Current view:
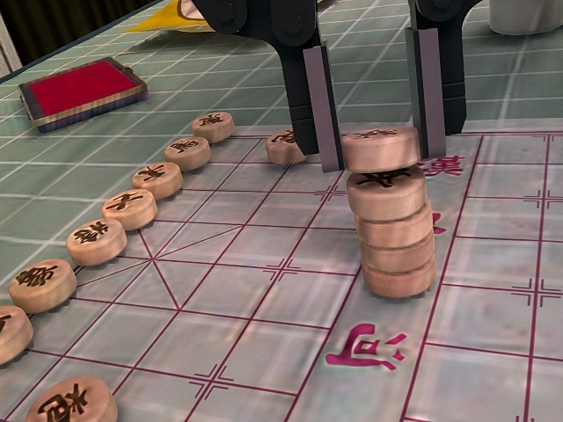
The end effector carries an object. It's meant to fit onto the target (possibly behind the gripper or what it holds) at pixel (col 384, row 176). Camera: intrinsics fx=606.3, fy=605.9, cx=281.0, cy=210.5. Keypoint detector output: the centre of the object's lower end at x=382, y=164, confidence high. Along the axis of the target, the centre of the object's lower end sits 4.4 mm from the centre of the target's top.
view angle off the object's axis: 78°
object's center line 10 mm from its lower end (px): x=378, y=133
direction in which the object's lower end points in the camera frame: [0.16, 0.96, 0.25]
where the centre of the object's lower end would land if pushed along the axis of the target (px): x=383, y=176
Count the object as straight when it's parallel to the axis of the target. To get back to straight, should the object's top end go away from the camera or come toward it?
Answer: Toward
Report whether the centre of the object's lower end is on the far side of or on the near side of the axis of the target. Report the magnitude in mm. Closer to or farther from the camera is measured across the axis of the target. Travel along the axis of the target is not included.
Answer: near side, 0.2 mm
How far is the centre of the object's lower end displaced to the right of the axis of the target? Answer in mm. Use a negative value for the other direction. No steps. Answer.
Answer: -0.3
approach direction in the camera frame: [0.20, 0.85, 0.49]
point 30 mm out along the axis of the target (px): x=373, y=86
